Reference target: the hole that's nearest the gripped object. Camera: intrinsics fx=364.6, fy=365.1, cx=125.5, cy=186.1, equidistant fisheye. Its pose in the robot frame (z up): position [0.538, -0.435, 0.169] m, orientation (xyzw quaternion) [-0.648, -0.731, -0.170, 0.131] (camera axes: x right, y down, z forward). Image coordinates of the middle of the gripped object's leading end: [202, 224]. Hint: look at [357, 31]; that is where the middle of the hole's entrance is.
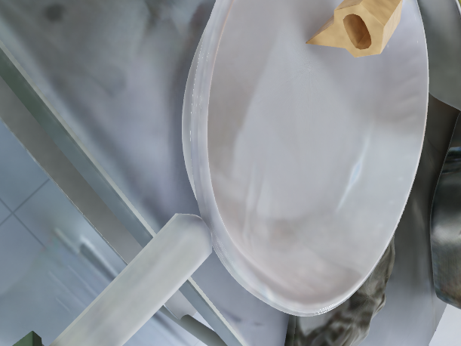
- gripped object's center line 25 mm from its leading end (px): [158, 270]
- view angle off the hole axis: 32 degrees
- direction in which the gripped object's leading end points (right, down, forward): [0.70, -0.66, 0.28]
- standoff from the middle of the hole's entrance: 173.9 mm
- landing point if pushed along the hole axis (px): [363, 33]
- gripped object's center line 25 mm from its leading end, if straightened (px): [158, 270]
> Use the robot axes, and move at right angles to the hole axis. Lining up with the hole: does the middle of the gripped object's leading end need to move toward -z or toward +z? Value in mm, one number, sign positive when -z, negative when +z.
3.7
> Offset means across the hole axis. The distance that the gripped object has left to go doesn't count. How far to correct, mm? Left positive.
3.4 mm
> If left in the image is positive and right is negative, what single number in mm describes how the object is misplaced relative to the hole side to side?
-3.4 mm
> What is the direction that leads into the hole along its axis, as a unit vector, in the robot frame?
[-0.73, 0.68, 0.00]
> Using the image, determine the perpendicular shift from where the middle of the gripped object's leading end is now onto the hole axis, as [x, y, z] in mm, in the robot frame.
[-1.1, -1.2, -3.7]
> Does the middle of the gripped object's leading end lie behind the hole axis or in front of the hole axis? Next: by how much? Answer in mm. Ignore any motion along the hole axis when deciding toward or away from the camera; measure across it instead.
2.3 mm in front
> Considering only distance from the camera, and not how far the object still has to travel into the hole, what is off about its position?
It is too close to the camera
